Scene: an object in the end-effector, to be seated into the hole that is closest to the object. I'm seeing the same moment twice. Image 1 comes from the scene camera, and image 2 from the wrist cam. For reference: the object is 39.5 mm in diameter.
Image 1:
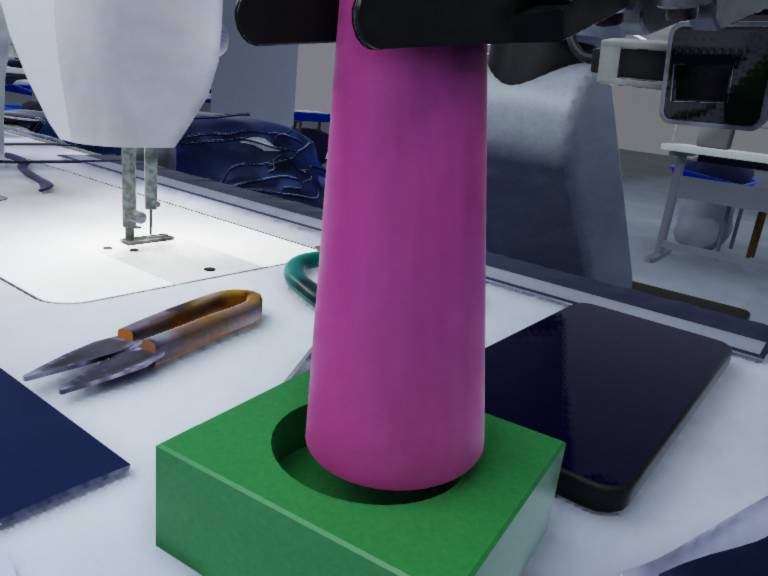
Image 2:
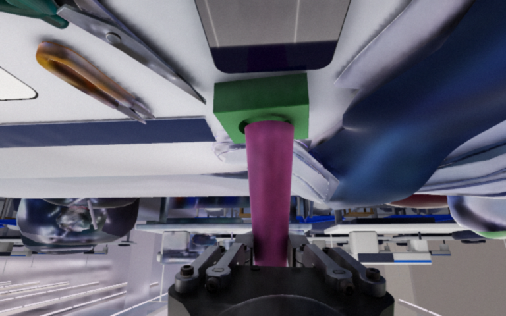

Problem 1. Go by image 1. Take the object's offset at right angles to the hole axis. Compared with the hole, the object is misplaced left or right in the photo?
Right

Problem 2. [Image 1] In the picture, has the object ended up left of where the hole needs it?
No

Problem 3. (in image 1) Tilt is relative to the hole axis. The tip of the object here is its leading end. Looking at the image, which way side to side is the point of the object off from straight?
Right

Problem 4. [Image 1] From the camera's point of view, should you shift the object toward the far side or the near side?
The near side

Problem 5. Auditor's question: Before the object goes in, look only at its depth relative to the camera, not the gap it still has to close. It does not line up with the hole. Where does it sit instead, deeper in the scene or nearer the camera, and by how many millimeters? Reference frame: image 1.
Deeper in the scene, 1.1 mm

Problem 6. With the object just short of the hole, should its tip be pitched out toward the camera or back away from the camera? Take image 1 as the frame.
Out toward the camera

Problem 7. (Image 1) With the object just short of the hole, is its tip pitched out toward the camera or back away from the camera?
Back away from the camera

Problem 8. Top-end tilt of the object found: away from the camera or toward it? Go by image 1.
The top end is tilted 4.3° toward the camera.
